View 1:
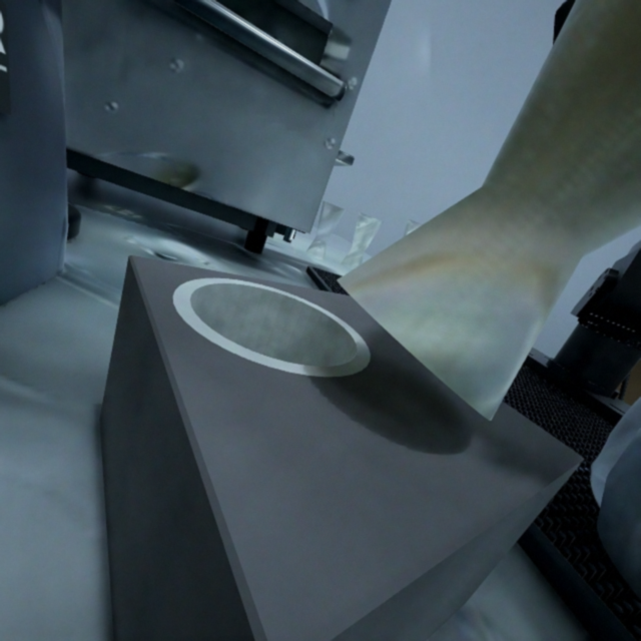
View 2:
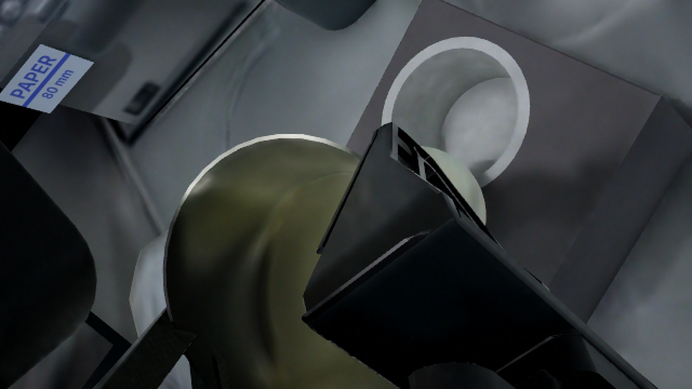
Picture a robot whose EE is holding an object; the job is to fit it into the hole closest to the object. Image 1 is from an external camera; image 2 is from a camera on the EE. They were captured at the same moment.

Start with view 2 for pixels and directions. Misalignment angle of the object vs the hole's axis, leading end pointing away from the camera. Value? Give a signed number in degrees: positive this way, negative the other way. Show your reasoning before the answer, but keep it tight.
Leading end at [418, 213]
50 mm back along its center line: [370, 242]
If it were straight, that would be at [329, 190]
The difference has a component of 49.2 px towards the camera
At about 3.08 px/mm, that's 49.2 / 3.08 = 16.0 mm
Its tail end leans asin(16.0 / 50) = 19° that way, so its leading end points away from the camera
=> 19
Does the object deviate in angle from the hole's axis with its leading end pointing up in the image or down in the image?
Up
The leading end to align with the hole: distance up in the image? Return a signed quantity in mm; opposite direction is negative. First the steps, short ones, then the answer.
Leading end at [418, 213], hole at [451, 116]
Gap along the axis ≈ 11.9 mm
Pushed straight in, it lands at [435, 217]
Its miss has a component of 100.7 px down in the image
Scale that way ≈ 2.95 px/mm
Offset = 100.7 / 2.95 = 34.1 mm
=> 34.1
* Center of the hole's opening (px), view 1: [279, 318]
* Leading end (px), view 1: [408, 344]
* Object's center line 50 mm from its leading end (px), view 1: [582, 165]
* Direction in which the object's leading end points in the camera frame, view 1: [-0.66, 0.73, 0.17]
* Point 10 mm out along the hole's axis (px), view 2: [437, 109]
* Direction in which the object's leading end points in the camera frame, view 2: [0.34, -0.13, 0.93]
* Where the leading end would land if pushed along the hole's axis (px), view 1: [386, 386]
